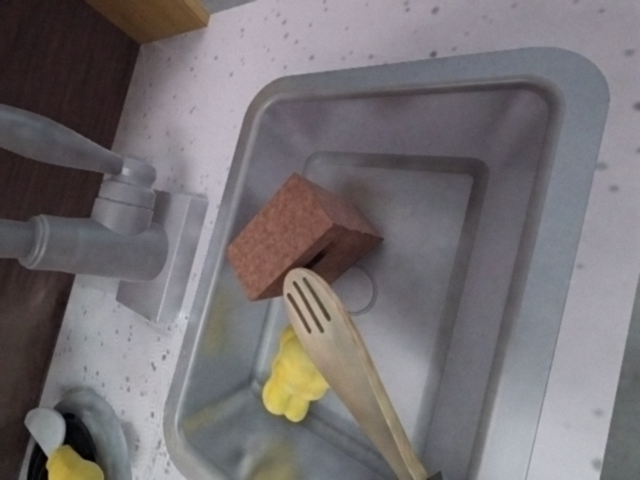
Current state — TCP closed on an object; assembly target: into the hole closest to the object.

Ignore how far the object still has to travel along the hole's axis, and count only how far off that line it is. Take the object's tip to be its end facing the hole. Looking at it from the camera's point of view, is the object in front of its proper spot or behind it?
front

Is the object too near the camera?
Yes

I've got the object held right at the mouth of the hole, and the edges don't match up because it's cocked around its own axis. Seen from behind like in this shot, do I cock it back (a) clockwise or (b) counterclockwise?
a

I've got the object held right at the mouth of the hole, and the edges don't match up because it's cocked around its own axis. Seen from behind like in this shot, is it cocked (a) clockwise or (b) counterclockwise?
b

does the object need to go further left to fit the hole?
no
